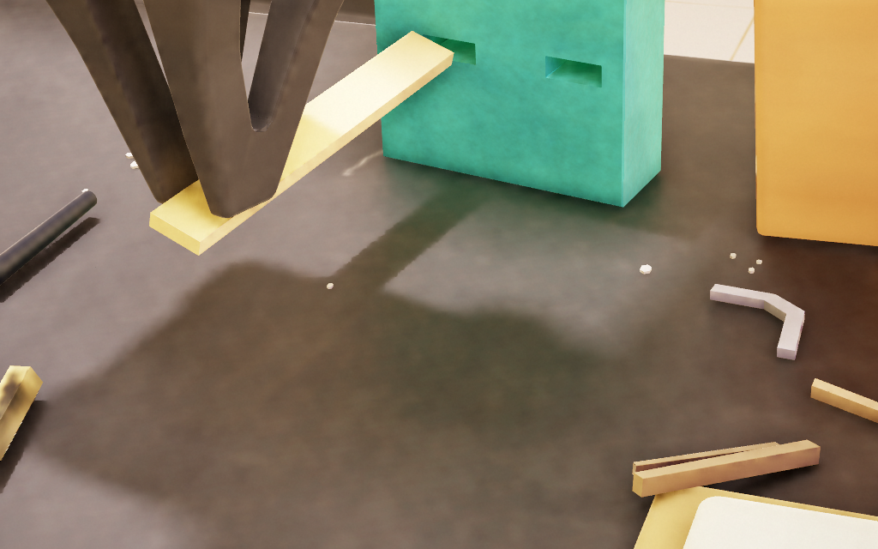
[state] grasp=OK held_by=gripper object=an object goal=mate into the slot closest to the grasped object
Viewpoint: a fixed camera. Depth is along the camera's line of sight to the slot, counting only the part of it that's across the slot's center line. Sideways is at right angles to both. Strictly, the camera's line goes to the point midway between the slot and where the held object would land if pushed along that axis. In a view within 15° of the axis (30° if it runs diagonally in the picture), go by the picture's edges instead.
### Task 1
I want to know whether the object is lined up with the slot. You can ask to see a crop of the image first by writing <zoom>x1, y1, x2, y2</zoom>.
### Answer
<zoom>270, 0, 490, 220</zoom>
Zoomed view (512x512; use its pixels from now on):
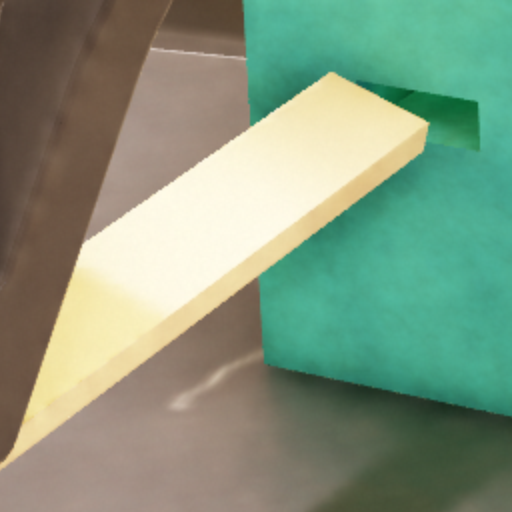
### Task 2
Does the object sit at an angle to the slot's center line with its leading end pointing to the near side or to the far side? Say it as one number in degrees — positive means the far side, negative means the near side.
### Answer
-1
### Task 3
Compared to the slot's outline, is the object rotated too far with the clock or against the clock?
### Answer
with
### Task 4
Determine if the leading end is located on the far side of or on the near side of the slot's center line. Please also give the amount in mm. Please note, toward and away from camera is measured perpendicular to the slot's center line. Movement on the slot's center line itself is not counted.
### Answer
far side, 1.4 mm
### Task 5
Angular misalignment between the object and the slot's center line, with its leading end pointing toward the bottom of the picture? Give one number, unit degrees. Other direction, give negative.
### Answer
0
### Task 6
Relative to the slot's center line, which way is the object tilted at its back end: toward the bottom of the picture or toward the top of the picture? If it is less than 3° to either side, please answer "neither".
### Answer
neither
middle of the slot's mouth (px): [417, 115]
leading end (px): [378, 110]
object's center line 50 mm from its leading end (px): [59, 337]
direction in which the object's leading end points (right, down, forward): [0.50, -0.45, 0.74]
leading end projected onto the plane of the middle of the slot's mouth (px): [392, 100]
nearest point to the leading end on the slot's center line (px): [404, 125]
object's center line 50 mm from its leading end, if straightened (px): [64, 327]
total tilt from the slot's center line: 1°
